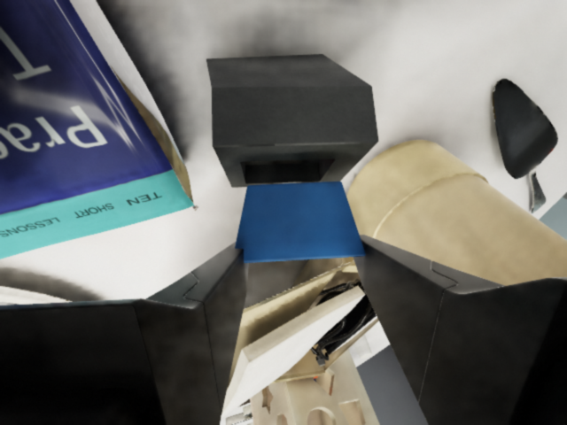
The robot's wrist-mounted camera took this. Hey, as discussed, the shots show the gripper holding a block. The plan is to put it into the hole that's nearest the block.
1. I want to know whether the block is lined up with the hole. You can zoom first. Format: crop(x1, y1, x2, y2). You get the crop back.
crop(180, 80, 440, 340)
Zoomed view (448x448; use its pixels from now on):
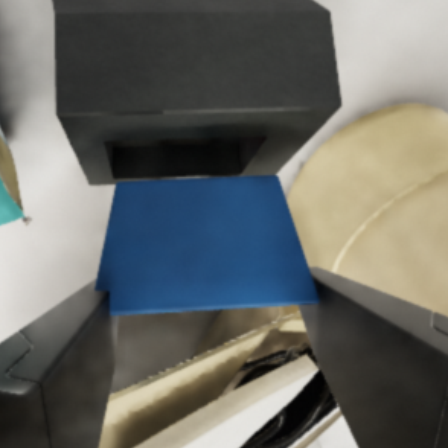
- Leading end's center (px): x=192, y=193
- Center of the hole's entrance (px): x=181, y=160
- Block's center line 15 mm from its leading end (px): x=196, y=252
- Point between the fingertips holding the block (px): x=203, y=292
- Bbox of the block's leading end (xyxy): [114, 173, 280, 208]
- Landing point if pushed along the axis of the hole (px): x=189, y=141
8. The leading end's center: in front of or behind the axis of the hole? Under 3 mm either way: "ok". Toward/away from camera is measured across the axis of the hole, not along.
In front
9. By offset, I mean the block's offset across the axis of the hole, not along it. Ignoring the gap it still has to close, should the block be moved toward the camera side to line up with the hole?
No
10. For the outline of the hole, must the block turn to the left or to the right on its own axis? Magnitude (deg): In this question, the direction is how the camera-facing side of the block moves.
2° right
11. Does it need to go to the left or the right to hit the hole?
left
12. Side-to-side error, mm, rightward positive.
2 mm
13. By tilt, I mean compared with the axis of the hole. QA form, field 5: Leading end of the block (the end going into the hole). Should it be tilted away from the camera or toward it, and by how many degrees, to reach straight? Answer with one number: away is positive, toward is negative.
2°
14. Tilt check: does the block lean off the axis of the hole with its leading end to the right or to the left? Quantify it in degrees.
0°
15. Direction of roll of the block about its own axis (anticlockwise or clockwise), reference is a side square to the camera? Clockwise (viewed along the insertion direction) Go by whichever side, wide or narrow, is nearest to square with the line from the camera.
Clockwise
